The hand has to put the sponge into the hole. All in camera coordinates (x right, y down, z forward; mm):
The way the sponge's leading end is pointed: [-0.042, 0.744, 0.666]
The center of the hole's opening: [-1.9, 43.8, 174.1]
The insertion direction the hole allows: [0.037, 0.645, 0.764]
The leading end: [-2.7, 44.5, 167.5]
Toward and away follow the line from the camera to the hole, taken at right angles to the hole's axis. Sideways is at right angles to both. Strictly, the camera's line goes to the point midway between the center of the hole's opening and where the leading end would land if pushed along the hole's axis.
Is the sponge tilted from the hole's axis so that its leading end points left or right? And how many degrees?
left, 5.3 degrees
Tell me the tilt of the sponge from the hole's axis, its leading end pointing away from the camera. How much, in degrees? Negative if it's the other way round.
-7.5
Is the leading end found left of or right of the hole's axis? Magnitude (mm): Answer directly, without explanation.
left, 1.2 mm
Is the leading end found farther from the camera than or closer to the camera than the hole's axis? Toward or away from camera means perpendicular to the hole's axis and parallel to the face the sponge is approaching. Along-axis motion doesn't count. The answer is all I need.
closer
